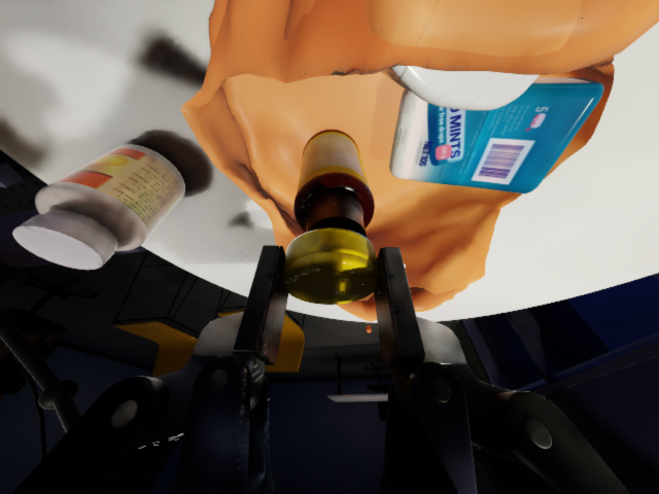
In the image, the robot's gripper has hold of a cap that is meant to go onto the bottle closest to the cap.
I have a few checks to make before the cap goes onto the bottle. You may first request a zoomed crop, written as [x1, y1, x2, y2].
[260, 170, 420, 330]
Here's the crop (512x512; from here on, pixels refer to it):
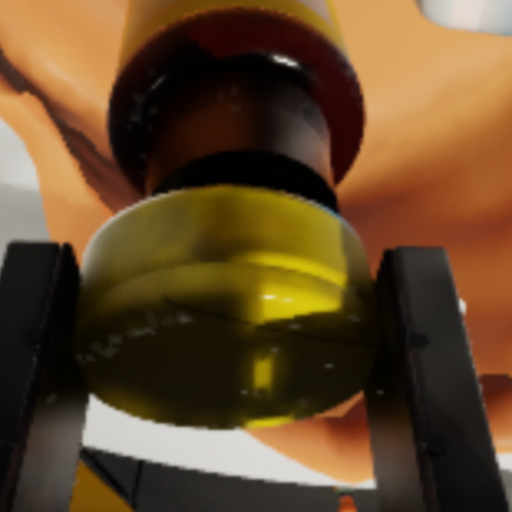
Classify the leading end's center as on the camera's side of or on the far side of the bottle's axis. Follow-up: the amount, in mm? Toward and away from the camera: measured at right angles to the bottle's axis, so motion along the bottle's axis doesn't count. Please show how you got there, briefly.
Leading end at (224, 279), bottle at (241, 226)
Gap along the axis ≈ 17.3 mm
Pushed straight on, it lands at (222, 198)
Its miss has a component of 29.5 px towards the camera
Scale that way ≈ 4.4 px/mm
Offset = 29.5 / 4.4 = 6.7 mm
Final answer: camera's side, 6.7 mm
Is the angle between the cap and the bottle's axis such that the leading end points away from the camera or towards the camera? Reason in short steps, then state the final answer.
Leading end at (224, 279)
10 mm back along its center line: (225, 342)
If it were straight, that would be at (226, 337)
The difference has a component of 5.2 px away from the camera
At about 4.39 px/mm, that's 5.2 / 4.39 = 1.2 mm
Its tail end leans asin(1.2 / 10) = 7° that way, so its leading end points towards the camera
Final answer: towards
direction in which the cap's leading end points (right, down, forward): [-0.01, -0.80, 0.60]
